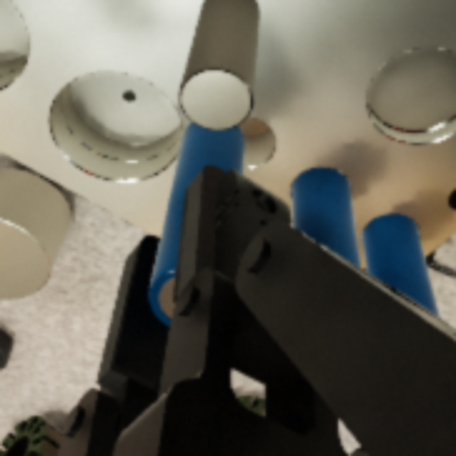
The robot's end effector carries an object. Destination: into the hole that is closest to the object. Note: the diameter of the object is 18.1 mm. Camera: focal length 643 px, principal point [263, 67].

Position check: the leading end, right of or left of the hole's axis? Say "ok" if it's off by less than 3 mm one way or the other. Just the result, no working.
Left

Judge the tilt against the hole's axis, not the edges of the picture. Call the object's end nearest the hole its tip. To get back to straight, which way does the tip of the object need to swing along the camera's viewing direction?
Toward the camera

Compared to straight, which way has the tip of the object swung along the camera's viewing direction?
Away from the camera

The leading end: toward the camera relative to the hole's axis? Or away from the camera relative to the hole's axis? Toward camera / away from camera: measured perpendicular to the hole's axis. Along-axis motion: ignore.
Toward

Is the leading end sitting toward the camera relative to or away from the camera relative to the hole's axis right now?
Toward

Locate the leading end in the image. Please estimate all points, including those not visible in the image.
[213, 140]

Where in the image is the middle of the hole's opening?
[244, 143]

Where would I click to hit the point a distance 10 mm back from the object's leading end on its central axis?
[211, 158]

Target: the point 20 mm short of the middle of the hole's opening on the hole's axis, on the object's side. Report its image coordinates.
[240, 187]

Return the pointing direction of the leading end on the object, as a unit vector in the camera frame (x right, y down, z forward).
[0.00, -0.40, 0.92]

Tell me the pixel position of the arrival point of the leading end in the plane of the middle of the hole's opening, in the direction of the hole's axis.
[214, 134]
